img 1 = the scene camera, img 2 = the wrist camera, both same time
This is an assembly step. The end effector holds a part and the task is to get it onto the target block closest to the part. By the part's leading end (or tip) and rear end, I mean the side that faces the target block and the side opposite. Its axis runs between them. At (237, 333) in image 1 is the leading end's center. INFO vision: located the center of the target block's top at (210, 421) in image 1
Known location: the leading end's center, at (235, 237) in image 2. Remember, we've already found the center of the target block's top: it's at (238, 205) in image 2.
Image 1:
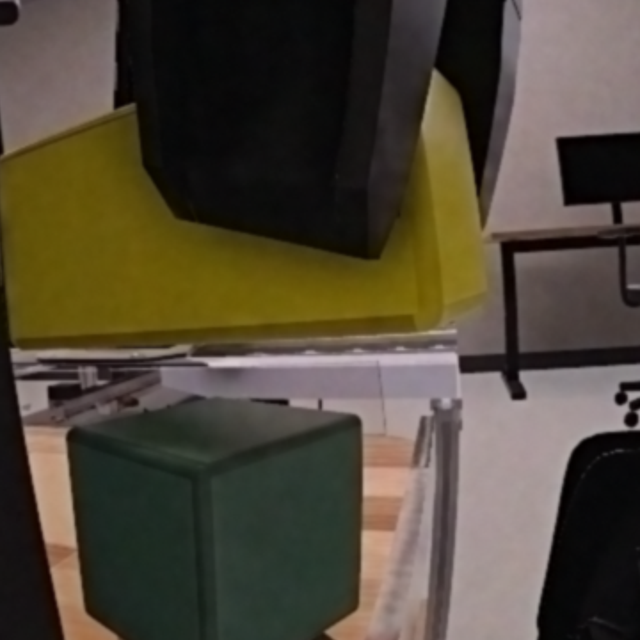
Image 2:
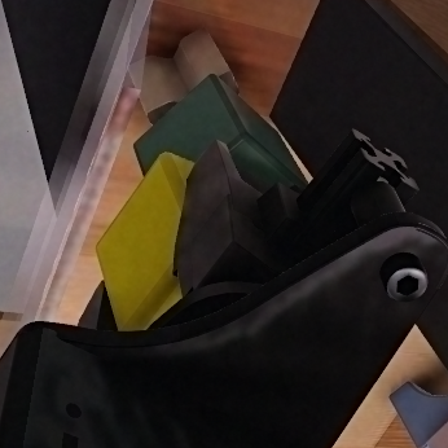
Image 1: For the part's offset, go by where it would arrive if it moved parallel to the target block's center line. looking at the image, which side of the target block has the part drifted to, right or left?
right
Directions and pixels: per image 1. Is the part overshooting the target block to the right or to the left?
right
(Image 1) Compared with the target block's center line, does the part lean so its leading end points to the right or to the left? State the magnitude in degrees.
right, 1°
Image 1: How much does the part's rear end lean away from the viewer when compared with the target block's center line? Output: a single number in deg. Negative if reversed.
1
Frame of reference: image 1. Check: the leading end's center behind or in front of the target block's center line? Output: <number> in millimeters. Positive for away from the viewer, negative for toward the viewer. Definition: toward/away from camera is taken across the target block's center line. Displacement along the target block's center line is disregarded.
-0.5
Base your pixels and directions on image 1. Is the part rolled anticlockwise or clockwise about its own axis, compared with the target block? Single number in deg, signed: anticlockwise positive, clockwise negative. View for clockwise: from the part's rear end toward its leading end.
14
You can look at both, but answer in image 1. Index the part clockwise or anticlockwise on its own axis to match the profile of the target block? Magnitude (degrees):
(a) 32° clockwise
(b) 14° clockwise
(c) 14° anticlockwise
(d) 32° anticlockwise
b
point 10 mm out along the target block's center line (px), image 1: (205, 347)
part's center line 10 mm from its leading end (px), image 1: (229, 256)
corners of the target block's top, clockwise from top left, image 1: (60, 427), (218, 393), (367, 411), (198, 467)
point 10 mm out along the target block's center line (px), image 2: (250, 231)
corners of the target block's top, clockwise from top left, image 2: (153, 214), (246, 132), (318, 197), (230, 270)
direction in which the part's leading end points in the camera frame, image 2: [-0.29, -0.59, 0.75]
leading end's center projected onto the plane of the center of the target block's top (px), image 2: (221, 206)
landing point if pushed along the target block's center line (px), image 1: (243, 420)
